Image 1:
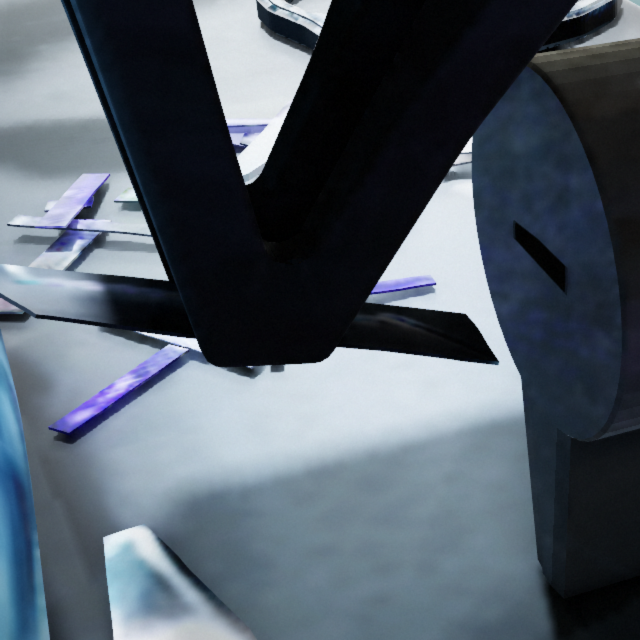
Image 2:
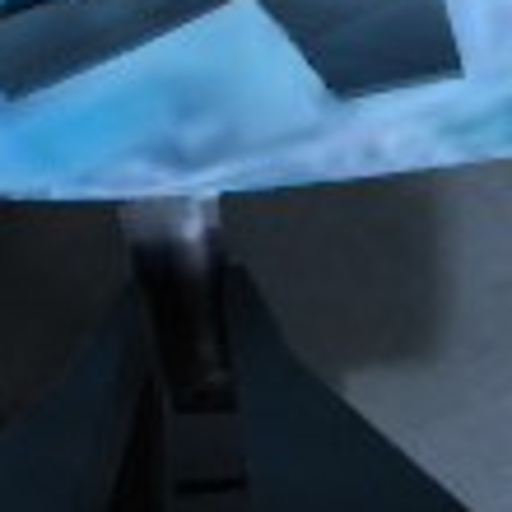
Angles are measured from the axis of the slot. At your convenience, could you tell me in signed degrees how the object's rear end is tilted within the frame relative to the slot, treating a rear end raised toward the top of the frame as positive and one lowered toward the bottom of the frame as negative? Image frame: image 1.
+17.2°
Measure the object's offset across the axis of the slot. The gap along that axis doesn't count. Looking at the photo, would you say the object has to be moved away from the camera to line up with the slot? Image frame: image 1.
No
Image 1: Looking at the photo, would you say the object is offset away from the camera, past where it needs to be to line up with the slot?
Yes
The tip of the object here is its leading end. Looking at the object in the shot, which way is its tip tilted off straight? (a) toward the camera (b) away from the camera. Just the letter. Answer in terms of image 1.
b
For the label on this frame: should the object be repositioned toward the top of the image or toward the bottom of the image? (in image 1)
Top
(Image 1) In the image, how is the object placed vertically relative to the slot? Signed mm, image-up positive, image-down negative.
-9 mm
